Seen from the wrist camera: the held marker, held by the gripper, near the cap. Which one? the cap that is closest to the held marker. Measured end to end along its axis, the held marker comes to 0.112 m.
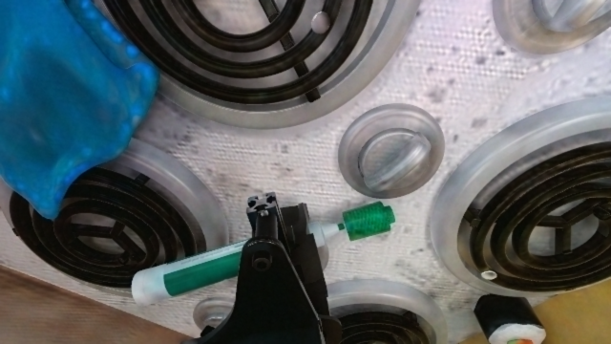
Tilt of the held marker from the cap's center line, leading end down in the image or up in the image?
up
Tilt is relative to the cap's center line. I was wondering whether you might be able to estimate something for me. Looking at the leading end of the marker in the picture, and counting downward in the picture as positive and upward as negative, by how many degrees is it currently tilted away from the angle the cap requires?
-2°
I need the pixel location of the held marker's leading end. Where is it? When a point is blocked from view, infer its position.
(343, 225)
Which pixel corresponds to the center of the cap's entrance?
(345, 226)
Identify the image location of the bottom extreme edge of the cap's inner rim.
(349, 238)
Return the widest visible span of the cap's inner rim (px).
25 px
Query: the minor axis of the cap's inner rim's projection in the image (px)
0 px
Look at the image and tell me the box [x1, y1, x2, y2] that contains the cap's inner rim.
[342, 214, 349, 238]
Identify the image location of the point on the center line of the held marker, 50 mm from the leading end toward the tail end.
(257, 252)
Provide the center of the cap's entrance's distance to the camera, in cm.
15.8 cm
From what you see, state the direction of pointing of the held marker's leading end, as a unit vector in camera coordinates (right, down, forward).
[0.96, -0.27, 0.10]
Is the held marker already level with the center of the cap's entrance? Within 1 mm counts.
yes
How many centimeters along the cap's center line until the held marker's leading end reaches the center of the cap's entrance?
0.1 cm
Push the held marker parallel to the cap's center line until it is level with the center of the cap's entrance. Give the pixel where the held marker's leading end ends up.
(345, 225)
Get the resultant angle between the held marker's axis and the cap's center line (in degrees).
11°
